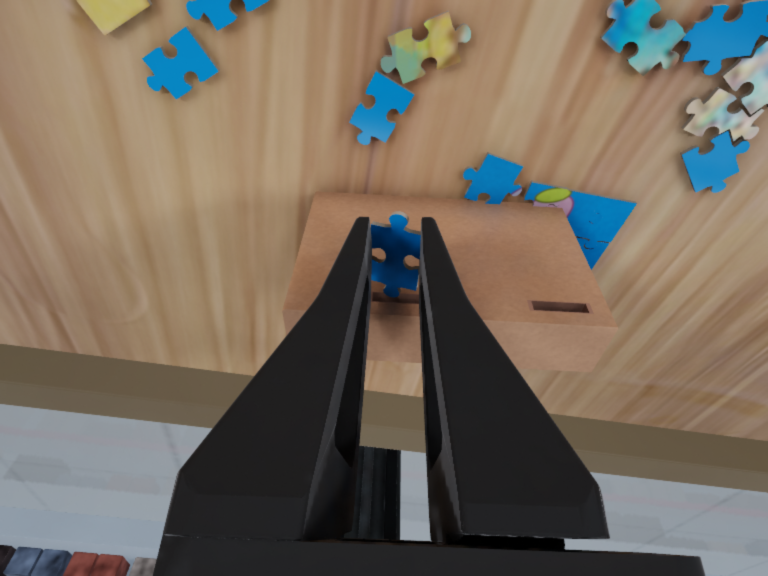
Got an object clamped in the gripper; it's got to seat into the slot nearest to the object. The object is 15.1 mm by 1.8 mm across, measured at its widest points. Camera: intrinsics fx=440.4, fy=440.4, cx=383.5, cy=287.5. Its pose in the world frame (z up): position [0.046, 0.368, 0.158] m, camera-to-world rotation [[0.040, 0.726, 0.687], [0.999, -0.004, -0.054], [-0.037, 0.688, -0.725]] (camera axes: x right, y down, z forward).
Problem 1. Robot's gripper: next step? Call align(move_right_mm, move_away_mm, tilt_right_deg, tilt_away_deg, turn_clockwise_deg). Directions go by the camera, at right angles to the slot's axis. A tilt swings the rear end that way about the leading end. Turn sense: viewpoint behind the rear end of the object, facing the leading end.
align(2.7, 0.2, -1, -2, -15)
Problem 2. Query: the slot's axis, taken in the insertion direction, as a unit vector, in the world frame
[1.00, -0.08, 0.00]
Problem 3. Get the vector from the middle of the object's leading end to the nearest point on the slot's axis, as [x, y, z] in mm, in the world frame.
[0.2, 2.7, -0.1]
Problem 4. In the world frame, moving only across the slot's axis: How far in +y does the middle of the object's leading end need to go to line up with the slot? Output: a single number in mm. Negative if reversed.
3
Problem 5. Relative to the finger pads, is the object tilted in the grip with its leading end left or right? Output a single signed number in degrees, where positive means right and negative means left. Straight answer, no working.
-5
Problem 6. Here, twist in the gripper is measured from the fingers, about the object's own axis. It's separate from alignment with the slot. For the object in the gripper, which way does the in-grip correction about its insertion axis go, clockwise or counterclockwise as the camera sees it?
counterclockwise
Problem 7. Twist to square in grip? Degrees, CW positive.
-14°
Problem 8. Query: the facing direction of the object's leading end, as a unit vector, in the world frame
[0.99, -0.10, 0.03]
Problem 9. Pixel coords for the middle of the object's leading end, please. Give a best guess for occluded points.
[391, 295]
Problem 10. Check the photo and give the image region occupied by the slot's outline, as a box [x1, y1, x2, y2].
[371, 292, 427, 304]
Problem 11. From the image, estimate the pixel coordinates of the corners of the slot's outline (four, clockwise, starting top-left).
[372, 292], [427, 295], [427, 304], [371, 301]
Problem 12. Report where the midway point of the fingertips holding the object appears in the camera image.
[395, 230]
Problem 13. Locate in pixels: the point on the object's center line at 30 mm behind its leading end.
[399, 213]
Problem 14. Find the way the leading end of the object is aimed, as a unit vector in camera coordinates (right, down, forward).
[-0.06, 0.74, 0.67]
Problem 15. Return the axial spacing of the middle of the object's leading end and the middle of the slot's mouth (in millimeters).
1 mm
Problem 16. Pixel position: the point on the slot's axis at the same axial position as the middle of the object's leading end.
[400, 295]
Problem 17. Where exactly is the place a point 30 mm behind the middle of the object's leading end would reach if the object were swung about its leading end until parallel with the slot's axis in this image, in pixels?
[397, 214]
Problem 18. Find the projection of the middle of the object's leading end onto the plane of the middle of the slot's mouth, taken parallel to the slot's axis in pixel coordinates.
[391, 297]
